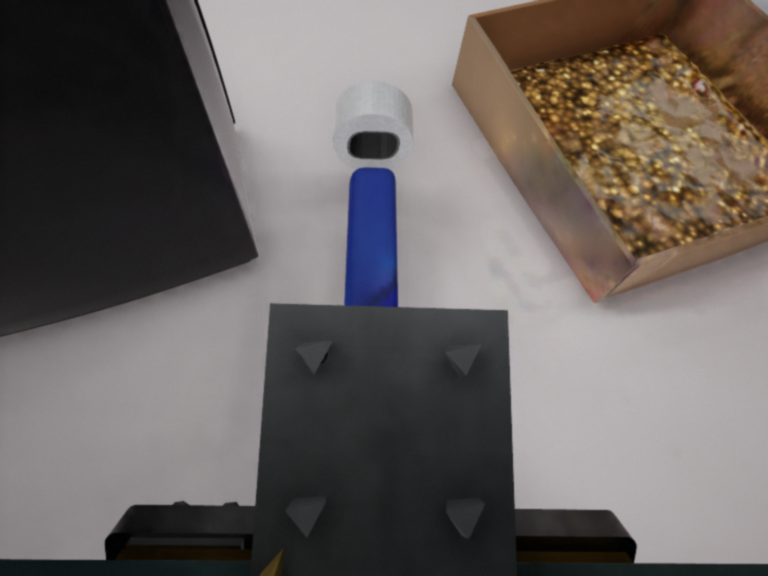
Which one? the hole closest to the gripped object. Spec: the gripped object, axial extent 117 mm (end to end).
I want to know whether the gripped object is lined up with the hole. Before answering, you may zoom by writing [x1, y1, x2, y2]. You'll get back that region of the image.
[210, 60, 470, 320]
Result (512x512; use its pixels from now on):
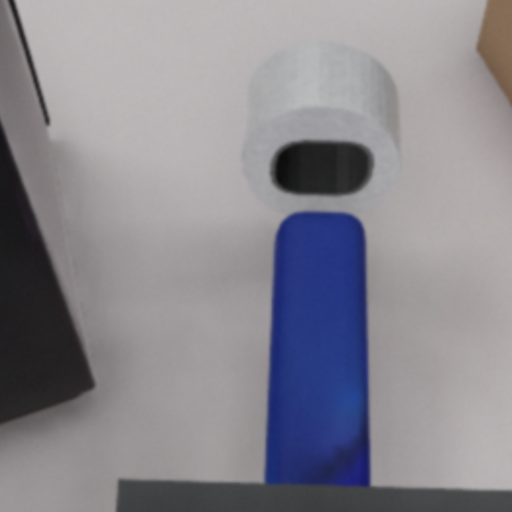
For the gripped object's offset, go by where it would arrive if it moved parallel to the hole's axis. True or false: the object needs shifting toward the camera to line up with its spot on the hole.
True
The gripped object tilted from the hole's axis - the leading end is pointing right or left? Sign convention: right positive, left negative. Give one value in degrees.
0
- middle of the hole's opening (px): [321, 169]
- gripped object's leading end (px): [320, 222]
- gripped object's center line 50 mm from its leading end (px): [317, 428]
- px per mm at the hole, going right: 4.8
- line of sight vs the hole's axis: 46 degrees
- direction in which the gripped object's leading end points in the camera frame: [0.00, -0.88, 0.48]
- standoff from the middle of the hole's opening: 9 mm
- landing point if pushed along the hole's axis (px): [320, 190]
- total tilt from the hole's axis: 1 degree
